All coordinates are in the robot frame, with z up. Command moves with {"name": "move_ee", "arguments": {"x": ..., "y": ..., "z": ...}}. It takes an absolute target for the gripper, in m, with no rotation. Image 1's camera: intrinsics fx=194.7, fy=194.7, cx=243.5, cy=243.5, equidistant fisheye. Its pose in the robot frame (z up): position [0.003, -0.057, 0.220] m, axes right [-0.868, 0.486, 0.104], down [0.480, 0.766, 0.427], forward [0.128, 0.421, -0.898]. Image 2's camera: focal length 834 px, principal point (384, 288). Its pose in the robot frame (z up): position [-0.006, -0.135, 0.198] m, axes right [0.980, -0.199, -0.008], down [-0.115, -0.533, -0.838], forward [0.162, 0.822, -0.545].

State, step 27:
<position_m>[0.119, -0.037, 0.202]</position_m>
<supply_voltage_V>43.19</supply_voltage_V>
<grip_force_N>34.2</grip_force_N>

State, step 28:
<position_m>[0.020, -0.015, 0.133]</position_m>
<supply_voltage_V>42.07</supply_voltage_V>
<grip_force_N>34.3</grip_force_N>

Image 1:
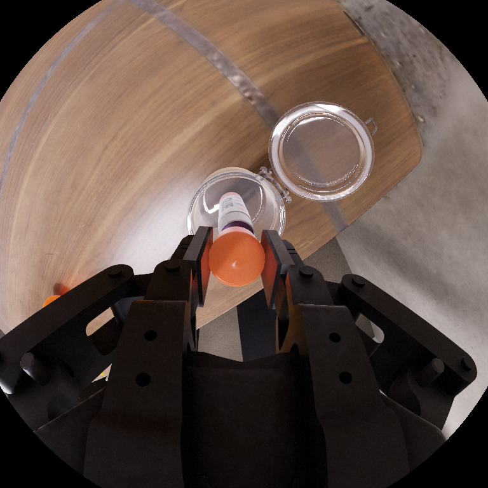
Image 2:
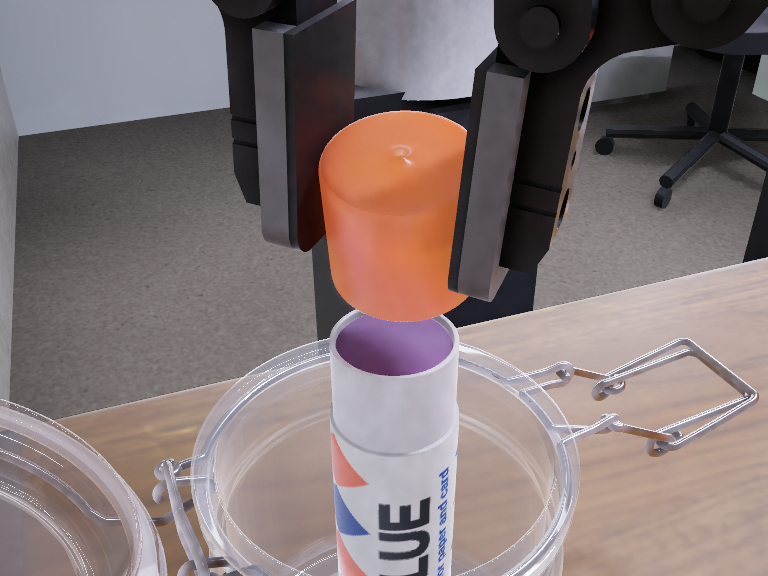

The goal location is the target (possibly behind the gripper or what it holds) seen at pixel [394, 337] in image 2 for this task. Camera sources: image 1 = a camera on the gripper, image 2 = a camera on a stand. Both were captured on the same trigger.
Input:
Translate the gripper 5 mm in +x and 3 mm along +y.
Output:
{"name": "move_ee", "arguments": {"x": 0.025, "y": -0.012, "z": 0.133}}

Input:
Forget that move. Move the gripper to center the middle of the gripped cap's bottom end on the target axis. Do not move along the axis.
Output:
{"name": "move_ee", "arguments": {"x": 0.018, "y": -0.014, "z": 0.133}}

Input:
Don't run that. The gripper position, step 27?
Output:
[0.119, -0.037, 0.202]
